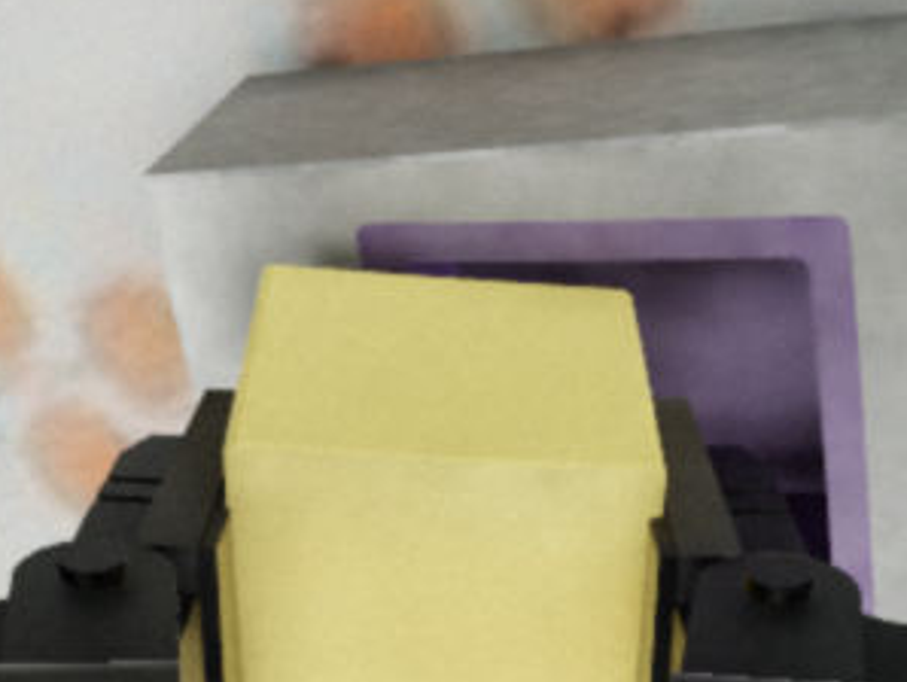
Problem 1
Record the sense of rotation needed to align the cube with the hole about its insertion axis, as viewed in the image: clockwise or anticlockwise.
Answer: anticlockwise
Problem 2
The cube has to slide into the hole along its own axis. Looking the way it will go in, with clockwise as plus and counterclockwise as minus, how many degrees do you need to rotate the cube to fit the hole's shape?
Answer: -10°
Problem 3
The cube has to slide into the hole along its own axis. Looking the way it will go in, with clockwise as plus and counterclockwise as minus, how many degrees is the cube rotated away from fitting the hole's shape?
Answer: +10°
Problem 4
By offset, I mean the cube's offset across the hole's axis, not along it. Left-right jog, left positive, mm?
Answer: -17.6 mm
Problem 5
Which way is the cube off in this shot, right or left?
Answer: It's off to the left.
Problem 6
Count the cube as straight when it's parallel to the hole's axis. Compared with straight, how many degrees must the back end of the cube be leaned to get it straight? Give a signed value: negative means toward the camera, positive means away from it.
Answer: +3°
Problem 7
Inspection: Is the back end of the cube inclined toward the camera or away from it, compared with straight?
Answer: The back end is inclined 3° toward the camera.
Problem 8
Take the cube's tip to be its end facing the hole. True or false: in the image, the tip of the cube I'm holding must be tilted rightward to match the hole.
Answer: True
